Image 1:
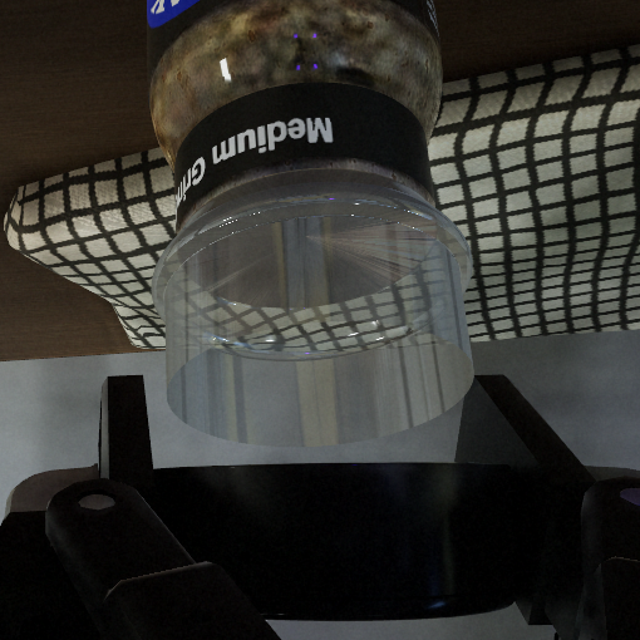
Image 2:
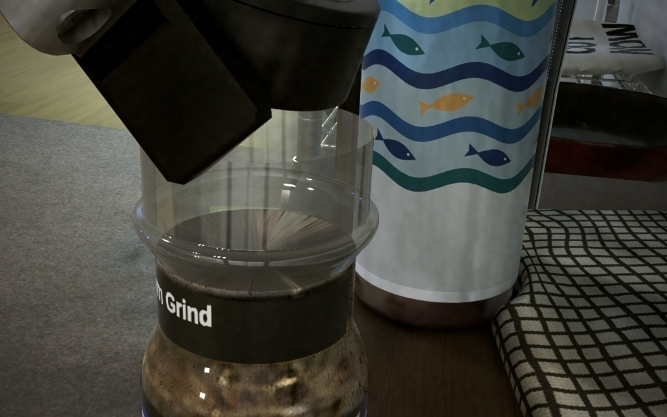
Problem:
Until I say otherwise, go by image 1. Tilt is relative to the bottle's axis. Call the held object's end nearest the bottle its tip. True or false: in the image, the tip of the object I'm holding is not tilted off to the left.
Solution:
True
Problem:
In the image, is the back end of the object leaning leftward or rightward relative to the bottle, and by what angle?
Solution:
Leftward, 3°
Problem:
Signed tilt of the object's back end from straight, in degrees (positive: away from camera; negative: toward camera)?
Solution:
+18°
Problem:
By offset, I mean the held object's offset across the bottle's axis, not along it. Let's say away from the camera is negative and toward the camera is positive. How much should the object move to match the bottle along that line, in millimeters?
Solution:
-6.8 mm
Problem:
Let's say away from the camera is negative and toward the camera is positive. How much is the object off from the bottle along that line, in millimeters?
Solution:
+6.8 mm
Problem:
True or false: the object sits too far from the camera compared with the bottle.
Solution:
False
